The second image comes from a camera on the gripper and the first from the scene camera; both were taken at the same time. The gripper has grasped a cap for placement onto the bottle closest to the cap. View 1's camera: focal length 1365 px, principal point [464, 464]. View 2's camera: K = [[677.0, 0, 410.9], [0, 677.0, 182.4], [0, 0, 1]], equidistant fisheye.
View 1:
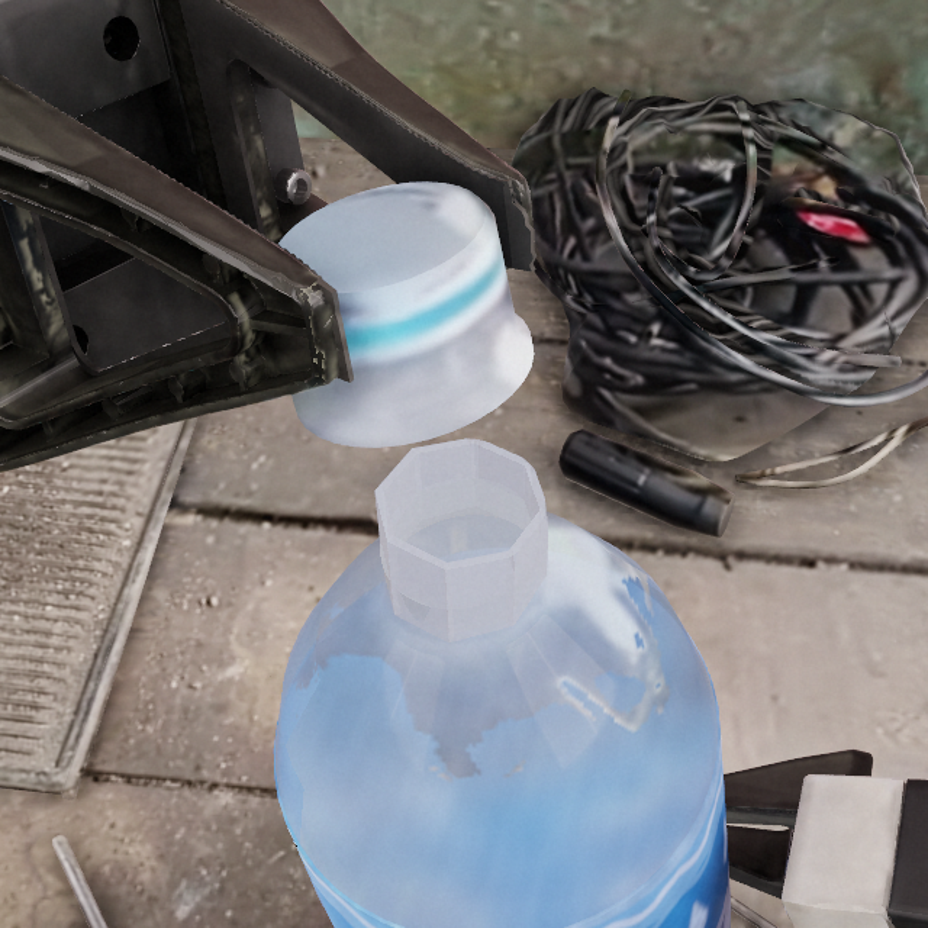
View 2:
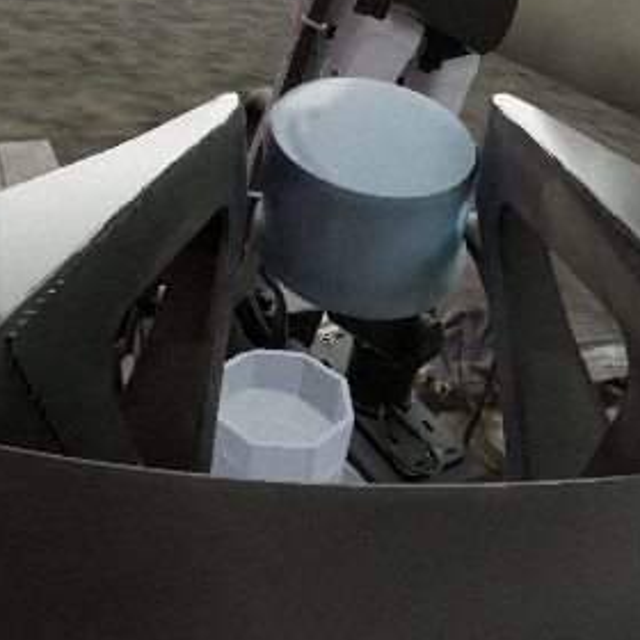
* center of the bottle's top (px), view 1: [459, 500]
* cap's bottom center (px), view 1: [413, 373]
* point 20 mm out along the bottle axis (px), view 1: [457, 416]
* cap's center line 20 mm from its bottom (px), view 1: [378, 248]
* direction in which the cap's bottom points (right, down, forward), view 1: [0.21, 0.77, 0.60]
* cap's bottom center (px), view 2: [359, 238]
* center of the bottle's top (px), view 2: [282, 394]
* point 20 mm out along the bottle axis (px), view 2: [295, 307]
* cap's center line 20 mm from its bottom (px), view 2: [382, 135]
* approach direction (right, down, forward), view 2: [-0.21, 0.90, 0.37]
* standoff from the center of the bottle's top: 35 mm
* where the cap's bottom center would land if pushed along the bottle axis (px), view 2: [326, 403]
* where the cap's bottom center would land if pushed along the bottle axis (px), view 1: [423, 529]
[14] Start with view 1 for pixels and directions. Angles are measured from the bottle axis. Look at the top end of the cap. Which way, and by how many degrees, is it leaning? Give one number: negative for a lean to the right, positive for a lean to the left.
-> +10°
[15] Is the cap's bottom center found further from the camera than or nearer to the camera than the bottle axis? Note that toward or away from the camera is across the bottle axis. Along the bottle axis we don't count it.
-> nearer
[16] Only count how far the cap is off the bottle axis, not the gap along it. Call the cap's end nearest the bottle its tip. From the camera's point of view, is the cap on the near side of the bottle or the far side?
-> The near side.
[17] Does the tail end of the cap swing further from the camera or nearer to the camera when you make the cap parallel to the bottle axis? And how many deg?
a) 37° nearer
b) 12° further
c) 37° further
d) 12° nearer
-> d
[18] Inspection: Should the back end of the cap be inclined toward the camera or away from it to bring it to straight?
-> The back end should be inclined 12° toward the camera.
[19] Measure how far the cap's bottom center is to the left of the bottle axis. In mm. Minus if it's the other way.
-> +6
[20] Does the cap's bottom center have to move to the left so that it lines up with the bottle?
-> no
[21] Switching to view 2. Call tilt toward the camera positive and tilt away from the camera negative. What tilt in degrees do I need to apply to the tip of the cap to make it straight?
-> +15°
